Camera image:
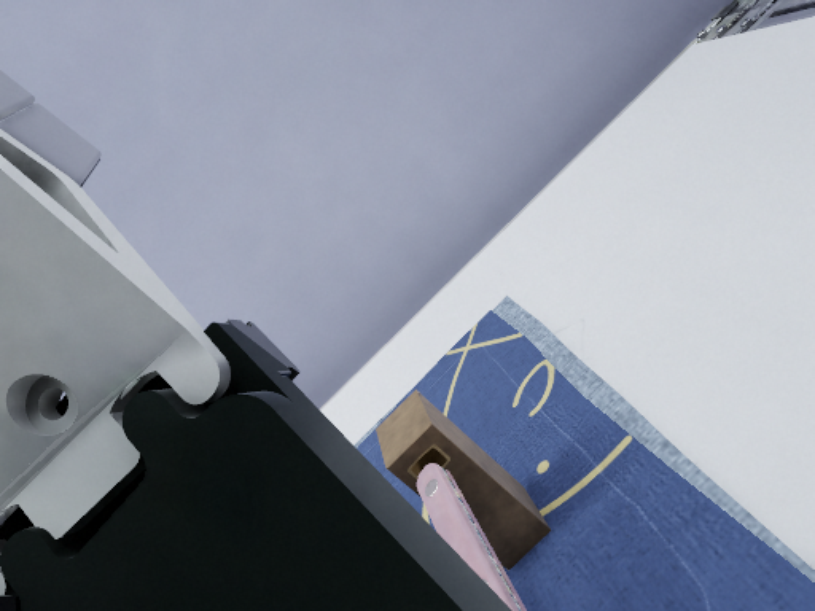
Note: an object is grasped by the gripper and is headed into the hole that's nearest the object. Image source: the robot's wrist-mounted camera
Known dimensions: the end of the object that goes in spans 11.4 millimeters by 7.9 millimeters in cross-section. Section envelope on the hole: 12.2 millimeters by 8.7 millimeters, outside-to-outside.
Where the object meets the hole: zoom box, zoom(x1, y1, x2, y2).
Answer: zoom(350, 390, 510, 550)
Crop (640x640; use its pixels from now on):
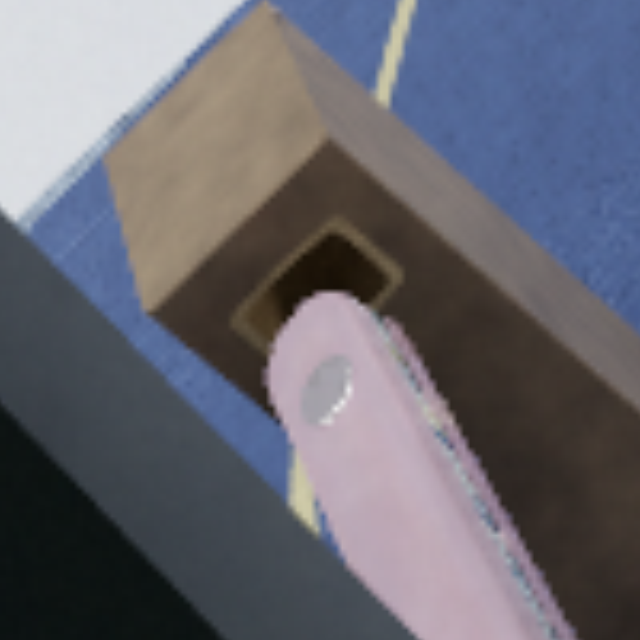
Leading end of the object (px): [320, 330]
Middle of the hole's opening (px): [317, 298]
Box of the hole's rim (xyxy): [238, 225, 395, 370]
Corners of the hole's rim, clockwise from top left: [238, 316], [331, 225], [395, 281], [303, 370]
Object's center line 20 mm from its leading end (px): [390, 469]
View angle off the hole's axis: 31°
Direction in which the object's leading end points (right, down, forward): [-0.26, -0.34, 0.90]
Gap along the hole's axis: 8 mm
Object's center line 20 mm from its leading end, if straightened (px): [367, 452]
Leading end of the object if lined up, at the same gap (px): [334, 340]
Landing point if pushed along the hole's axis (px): [303, 288]
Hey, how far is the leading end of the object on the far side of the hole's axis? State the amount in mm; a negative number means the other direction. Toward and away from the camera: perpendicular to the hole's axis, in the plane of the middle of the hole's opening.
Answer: -1
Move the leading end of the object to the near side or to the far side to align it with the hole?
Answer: Far side
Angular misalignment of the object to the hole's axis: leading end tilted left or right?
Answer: Left
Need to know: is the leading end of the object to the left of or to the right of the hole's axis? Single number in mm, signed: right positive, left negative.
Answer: -1
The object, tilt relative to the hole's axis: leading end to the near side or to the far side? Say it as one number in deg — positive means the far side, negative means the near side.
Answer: -7
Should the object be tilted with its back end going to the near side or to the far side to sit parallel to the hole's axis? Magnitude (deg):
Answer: 7° to the near side
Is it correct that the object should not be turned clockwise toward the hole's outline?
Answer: No
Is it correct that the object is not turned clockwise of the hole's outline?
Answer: Yes
